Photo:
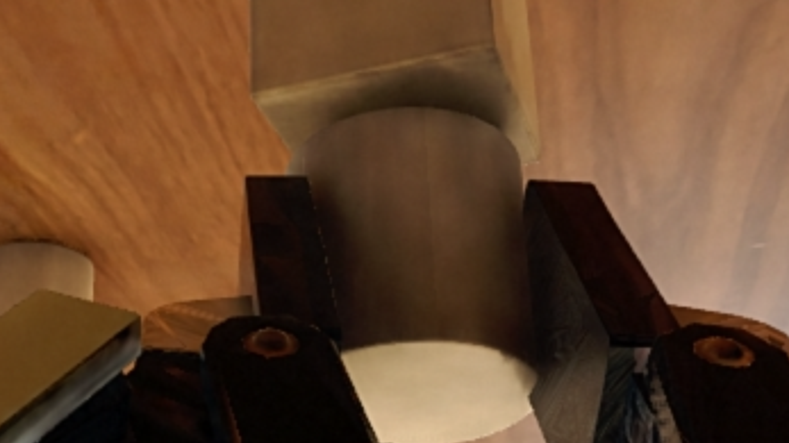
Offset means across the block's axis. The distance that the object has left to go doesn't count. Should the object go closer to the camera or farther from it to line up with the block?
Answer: Closer

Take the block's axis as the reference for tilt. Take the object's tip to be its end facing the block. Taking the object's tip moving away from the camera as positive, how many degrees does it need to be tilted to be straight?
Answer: -5.6°

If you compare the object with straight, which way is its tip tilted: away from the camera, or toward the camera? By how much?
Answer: Away from the camera, 5.6 degrees
